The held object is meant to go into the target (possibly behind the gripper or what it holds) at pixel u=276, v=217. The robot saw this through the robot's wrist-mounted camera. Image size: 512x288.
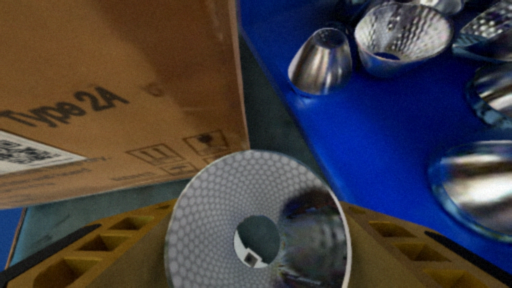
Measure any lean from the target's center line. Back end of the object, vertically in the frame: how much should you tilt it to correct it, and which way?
10°, down
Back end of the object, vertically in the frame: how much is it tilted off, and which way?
10°, up
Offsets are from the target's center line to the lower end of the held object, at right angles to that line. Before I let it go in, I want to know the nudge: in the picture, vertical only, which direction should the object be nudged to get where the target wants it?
Up
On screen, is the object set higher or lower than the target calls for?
lower
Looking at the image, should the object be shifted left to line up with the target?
No
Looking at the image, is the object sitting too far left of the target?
Yes
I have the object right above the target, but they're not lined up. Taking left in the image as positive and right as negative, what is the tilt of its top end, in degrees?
-4°
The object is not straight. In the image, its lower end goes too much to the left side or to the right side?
left
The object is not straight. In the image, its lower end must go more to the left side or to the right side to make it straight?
right
